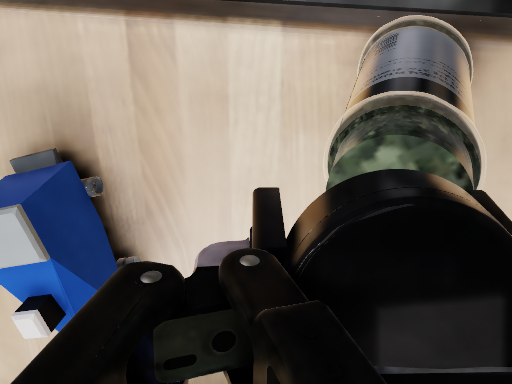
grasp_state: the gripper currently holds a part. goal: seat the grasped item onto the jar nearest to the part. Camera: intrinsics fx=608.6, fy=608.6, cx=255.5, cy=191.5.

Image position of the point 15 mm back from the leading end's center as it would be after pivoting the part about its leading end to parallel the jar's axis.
(383, 319)
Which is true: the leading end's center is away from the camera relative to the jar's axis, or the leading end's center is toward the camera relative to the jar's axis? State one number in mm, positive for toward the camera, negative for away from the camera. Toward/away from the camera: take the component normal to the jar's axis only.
4
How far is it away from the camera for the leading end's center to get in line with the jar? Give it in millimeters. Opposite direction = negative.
4
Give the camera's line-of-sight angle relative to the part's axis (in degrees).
28 degrees
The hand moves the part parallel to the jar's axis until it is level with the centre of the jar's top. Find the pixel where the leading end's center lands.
(400, 188)
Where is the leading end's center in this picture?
(389, 275)
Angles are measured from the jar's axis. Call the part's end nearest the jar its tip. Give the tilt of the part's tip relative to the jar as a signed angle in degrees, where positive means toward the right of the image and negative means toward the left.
-14°
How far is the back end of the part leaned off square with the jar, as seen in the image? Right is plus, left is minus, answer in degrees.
14°
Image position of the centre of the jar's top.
(397, 201)
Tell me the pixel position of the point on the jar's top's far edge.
(390, 261)
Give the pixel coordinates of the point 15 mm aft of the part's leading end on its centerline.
(404, 308)
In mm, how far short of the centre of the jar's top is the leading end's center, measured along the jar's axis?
41 mm
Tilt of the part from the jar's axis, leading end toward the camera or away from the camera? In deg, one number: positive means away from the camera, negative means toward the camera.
12
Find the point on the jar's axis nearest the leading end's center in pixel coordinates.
(386, 290)
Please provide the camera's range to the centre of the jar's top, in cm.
17.7 cm
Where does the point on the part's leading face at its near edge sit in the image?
(396, 168)
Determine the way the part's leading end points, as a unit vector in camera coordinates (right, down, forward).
[0.01, -0.30, 0.95]
